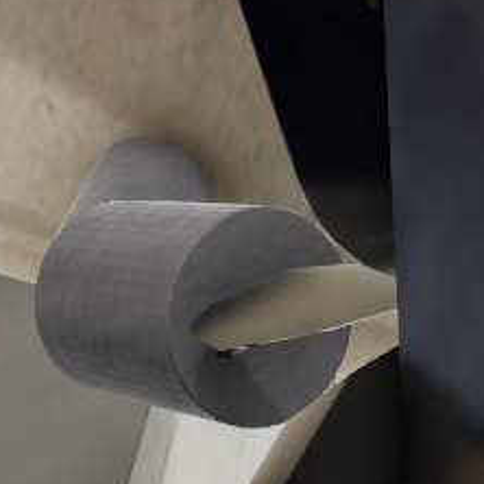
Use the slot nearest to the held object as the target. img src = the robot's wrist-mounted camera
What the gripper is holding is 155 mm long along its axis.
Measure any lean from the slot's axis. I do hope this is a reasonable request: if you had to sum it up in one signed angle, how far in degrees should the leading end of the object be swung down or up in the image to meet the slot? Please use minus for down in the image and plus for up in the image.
+9°

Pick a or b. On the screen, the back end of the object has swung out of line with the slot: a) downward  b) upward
b

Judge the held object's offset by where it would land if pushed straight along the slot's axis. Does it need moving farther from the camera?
Yes.

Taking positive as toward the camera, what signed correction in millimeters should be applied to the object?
-12 mm
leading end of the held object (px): (204, 317)
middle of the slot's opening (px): (263, 316)
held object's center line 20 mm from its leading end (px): (280, 306)
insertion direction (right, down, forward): [-0.56, 0.12, 0.82]
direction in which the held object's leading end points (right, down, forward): [-0.60, 0.26, 0.76]
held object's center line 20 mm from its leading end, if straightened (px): (274, 327)
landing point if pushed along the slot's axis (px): (194, 315)
